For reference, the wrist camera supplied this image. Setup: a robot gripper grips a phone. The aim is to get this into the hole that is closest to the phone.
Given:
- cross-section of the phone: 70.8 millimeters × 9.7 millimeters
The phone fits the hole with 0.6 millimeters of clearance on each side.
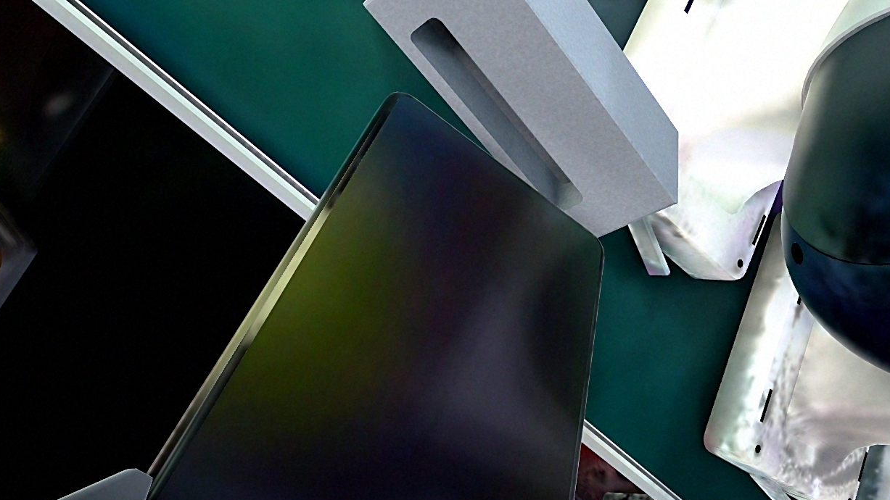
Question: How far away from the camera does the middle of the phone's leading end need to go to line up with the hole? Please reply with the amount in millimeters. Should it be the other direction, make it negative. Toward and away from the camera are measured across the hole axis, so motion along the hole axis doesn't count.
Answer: 1.4

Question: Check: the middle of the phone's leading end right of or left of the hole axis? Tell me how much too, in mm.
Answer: 3.7 mm right

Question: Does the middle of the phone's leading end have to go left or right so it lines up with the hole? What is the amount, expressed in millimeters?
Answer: 3.7 mm left

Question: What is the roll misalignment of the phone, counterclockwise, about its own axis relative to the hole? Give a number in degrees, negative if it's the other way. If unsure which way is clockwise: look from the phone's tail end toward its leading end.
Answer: 14

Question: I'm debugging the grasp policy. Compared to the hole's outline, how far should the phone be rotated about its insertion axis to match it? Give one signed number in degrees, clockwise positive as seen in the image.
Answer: 14°

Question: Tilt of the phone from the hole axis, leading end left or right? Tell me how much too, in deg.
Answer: 0°

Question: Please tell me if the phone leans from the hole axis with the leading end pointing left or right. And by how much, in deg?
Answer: 0°

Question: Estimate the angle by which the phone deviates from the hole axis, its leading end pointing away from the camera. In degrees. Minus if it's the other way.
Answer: 0

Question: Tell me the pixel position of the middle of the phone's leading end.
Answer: [497, 176]

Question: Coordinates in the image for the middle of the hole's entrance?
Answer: [501, 122]

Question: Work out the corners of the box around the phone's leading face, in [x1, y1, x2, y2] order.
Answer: [385, 86, 603, 255]

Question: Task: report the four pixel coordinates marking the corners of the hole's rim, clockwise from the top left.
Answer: [407, 36], [435, 13], [586, 200], [557, 214]

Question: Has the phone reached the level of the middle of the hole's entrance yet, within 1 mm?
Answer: no

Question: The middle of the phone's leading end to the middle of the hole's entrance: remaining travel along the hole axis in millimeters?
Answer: 26.7 mm

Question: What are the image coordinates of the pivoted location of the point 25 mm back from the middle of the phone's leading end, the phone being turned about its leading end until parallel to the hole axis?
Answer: [477, 236]

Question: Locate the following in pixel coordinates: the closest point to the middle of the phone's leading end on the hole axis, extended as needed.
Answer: [482, 175]

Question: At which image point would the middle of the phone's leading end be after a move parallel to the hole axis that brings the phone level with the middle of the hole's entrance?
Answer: [515, 122]
